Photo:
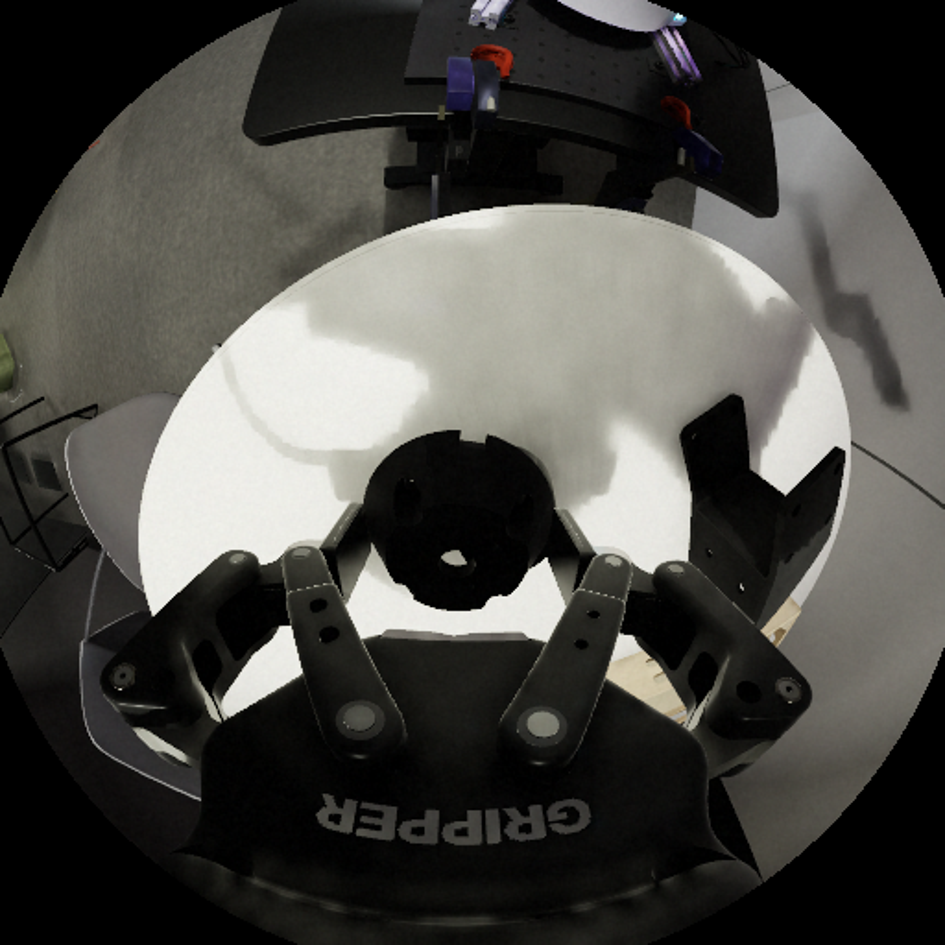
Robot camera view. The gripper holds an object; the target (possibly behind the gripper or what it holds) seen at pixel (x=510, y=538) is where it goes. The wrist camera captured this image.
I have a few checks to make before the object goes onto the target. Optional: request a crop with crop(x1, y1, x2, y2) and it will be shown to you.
crop(180, 230, 600, 650)
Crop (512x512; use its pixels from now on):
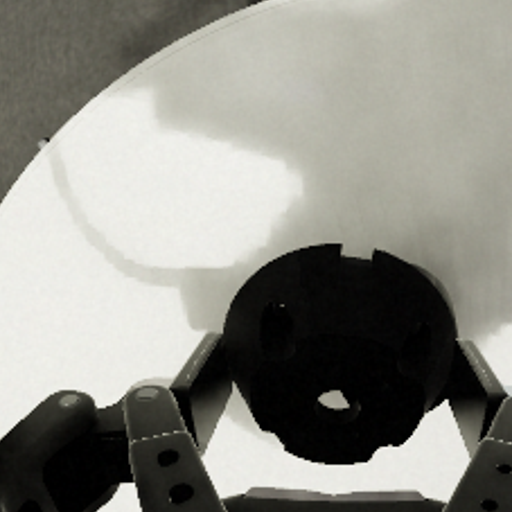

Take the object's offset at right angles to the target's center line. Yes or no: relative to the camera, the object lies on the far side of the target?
No

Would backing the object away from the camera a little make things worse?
No

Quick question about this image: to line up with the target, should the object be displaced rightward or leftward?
It should be displaced rightward.

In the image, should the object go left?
No

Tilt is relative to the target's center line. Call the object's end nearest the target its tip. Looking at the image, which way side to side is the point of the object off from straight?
Right

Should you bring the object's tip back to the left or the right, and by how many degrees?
The left, 5°

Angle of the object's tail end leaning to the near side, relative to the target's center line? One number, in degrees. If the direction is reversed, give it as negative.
2

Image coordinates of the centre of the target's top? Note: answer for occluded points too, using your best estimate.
(402,375)

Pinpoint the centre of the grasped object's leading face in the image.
(338,355)

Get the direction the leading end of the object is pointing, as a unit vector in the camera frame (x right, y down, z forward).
[-0.02, -0.45, 0.90]

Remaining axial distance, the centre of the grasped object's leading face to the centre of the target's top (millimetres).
14.9 mm

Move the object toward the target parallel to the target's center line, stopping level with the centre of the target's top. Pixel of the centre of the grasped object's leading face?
(335,330)

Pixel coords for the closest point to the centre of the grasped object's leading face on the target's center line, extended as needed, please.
(411,401)

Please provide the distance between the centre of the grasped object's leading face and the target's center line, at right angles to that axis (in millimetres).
32.9 mm
